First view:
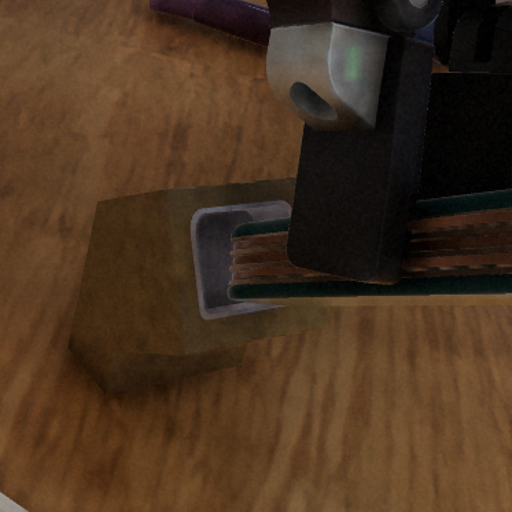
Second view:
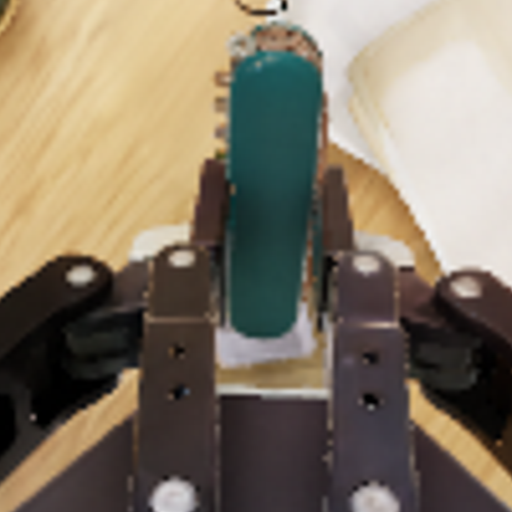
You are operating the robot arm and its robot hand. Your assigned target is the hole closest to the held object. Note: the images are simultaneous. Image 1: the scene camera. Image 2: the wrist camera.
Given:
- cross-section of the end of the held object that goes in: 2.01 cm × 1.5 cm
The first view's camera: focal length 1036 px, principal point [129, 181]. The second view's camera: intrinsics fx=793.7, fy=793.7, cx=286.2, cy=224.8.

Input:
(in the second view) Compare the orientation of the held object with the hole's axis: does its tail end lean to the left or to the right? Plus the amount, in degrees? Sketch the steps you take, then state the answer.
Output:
Leading end at [262, 323]
50 mm back along its center line: [268, 189]
If it were straight, that would be at [262, 189]
The difference has a component of 5.4 px to the right
At about 4.23 px/mm, that's 5.4 / 4.23 = 1.3 mm
Its tail end leans asin(1.3 / 50) = 1° that way, so its leading end points to the left
Answer: Right, 1 degree

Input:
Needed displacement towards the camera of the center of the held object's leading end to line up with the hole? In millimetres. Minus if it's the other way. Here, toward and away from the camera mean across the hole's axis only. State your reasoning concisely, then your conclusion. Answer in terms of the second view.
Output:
The second view: leading end at [262, 323], hole at [261, 330]
The first view: leading end at [249, 267], hole at [248, 257]
Let g be the gap along the axis, d the offset away from the second view's camera, and s the offset to the right in the second view
s ≈ 0.3 mm
In the second view it looks 2.0 mm out along the axis: 0.62 g + 0.78 d = 2.0
In the first view it looks 1.9 mm across the axis (down is positive): 0.99 d - 0.12 s = 1.9
Solving: g = 0.8 mm, d = 2.0 mm
Answer: 2.0

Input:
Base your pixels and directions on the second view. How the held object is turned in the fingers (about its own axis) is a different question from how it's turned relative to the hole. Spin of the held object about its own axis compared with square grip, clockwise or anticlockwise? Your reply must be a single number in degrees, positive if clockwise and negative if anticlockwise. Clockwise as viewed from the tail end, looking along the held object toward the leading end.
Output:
1

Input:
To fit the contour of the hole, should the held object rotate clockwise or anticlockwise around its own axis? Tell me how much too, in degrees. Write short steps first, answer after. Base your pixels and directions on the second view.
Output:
Across its leading end, its midline runs from [243, 322] to [281, 323]
Matched to the hole, that would run from [243, 325] to [280, 320]
So it's rolled about 12° clockwise
Answer: Anticlockwise, 12 degrees

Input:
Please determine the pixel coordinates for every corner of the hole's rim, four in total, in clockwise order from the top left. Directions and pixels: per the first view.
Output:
[193, 214], [289, 203], [301, 298], [205, 315]

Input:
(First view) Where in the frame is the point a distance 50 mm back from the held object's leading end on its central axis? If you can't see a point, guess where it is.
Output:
[434, 255]

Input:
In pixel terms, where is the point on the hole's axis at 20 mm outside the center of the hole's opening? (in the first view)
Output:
[314, 252]

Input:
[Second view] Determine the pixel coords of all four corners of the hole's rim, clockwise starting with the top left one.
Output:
[211, 309], [297, 297], [313, 352], [221, 366]

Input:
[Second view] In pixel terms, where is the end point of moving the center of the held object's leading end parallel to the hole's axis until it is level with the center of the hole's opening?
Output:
[262, 324]

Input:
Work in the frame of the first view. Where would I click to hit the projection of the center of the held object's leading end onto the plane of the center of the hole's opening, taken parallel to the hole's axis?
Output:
[247, 267]
